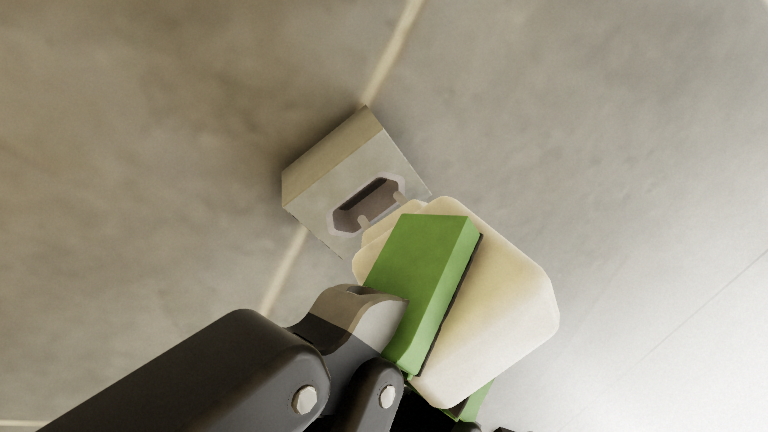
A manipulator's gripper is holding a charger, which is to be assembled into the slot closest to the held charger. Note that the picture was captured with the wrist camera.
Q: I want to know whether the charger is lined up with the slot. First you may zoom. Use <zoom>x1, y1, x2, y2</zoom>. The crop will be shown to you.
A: <zoom>260, 80, 580, 400</zoom>
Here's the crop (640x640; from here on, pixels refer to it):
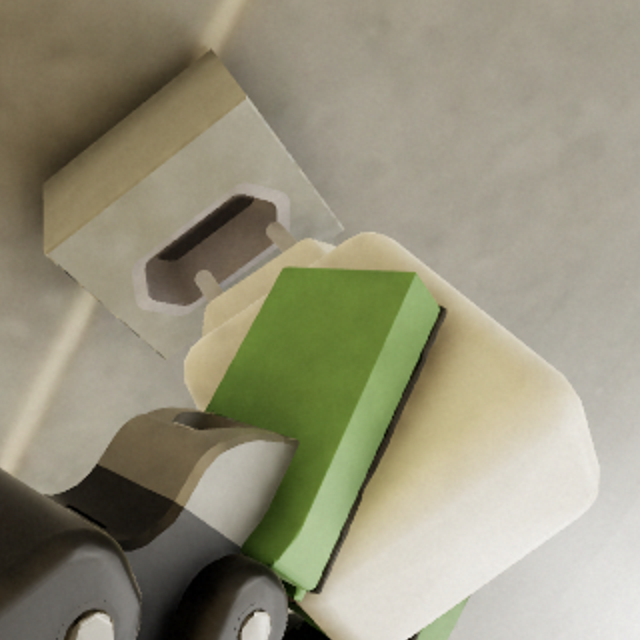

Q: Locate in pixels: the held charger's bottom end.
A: (239, 253)

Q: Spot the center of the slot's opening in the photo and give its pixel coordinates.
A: (211, 252)

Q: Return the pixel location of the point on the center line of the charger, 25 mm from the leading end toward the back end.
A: (285, 312)

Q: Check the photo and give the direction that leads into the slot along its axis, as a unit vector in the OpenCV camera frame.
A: [-0.24, -0.52, 0.82]

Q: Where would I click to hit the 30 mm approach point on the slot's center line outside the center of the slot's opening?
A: (245, 335)

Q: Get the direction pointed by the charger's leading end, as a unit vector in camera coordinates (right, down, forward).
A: [-0.35, -0.45, 0.82]

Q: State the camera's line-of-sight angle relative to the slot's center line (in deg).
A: 33

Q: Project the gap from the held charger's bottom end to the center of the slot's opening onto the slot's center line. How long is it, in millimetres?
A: 2.8 mm

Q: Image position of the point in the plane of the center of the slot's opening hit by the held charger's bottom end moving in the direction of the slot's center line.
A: (236, 247)

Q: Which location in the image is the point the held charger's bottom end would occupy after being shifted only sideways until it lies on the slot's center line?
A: (214, 258)

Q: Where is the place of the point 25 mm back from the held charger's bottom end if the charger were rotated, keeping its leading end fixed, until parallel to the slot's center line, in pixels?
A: (270, 322)

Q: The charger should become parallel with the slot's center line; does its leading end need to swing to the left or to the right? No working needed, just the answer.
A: Right

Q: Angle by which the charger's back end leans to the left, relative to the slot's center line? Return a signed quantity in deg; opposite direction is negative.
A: -7

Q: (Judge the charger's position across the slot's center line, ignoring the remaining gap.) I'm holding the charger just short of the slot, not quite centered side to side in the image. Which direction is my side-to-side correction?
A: Leftward.
